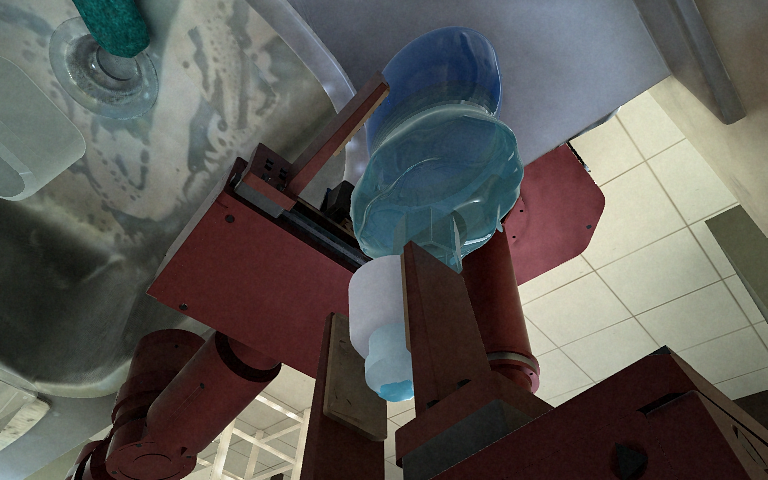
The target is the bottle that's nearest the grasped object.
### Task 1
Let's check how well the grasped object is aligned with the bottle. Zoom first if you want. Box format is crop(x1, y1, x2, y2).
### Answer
crop(250, 130, 520, 400)
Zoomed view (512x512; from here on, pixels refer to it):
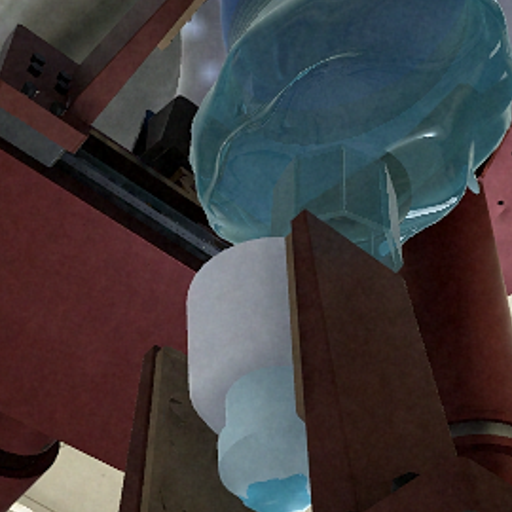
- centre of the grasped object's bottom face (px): x=271, y=301
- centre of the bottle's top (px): x=336, y=259
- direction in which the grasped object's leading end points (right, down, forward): [-0.07, -0.63, 0.78]
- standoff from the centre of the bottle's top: 11.8 mm
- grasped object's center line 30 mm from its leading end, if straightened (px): x=263, y=439
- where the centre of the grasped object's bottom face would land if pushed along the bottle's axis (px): x=274, y=256

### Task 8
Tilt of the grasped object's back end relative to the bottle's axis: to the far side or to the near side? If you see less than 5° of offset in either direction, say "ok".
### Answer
ok

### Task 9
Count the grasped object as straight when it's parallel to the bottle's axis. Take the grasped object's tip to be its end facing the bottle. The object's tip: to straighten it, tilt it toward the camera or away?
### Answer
Toward, by 1.6°.

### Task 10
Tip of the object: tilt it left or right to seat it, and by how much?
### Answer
Right by 7.1°

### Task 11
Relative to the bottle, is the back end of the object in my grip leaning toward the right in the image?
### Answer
Yes
